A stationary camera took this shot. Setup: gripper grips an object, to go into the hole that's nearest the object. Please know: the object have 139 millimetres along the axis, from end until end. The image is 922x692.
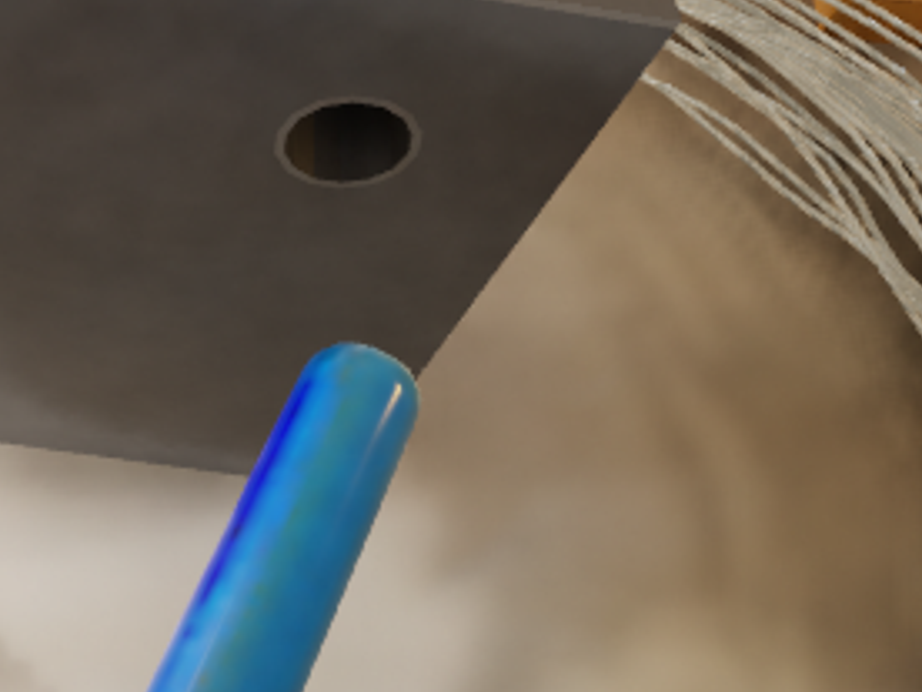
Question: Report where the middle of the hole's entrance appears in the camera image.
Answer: (347,144)
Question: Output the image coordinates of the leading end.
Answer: (373,365)
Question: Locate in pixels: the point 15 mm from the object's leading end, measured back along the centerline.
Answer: (295,534)
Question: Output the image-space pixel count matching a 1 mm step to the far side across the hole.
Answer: 7.3
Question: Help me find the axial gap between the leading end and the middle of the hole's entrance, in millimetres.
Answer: 25.0
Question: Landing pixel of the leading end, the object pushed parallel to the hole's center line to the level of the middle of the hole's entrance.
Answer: (359,121)
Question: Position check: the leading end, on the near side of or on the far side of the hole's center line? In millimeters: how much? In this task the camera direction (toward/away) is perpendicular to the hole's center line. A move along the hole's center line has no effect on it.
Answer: 2.9 mm to the near side
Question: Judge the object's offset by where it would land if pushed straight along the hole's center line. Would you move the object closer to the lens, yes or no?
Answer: No
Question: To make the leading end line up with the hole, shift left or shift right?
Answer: left
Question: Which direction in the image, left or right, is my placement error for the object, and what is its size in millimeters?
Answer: Right, 1.1 mm
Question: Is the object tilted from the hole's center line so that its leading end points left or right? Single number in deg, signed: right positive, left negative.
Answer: 24
